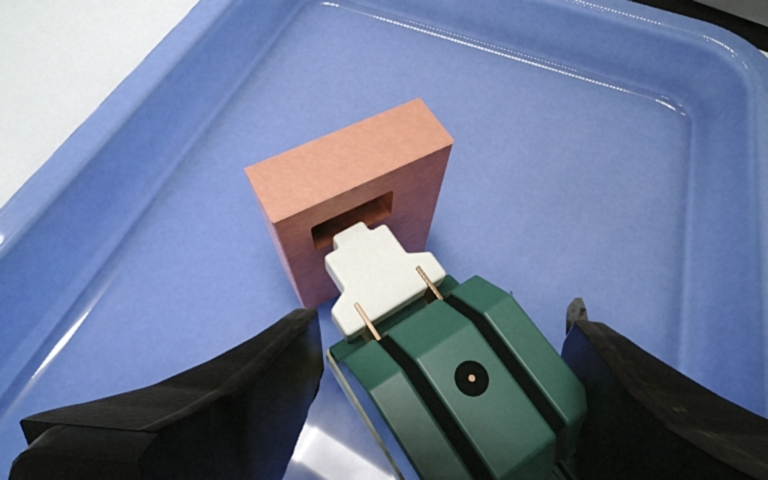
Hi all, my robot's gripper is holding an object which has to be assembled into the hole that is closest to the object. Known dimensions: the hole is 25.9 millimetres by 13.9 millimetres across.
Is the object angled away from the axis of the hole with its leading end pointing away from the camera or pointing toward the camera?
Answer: toward
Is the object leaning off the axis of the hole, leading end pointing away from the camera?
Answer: no
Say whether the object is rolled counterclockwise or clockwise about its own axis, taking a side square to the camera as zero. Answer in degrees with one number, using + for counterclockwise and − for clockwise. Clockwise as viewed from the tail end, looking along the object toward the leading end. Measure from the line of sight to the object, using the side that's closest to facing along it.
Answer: -16
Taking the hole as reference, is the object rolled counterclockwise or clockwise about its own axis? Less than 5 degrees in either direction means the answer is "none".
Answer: none
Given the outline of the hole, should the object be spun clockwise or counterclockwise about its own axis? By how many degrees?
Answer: counterclockwise, 2 degrees
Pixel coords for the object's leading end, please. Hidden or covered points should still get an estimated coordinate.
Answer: (347, 234)
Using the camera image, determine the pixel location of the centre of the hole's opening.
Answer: (353, 220)
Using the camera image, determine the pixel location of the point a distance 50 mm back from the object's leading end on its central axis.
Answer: (451, 386)
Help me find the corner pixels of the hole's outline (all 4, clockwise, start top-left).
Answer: (310, 227), (393, 189), (391, 214), (315, 250)
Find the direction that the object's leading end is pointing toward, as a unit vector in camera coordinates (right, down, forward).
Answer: [-0.55, -0.77, 0.32]
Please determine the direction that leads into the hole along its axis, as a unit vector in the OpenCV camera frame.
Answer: [-0.50, -0.78, 0.38]
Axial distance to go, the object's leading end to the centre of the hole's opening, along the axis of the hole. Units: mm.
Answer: 2.5 mm
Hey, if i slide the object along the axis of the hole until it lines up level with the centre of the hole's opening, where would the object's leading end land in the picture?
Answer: (343, 227)
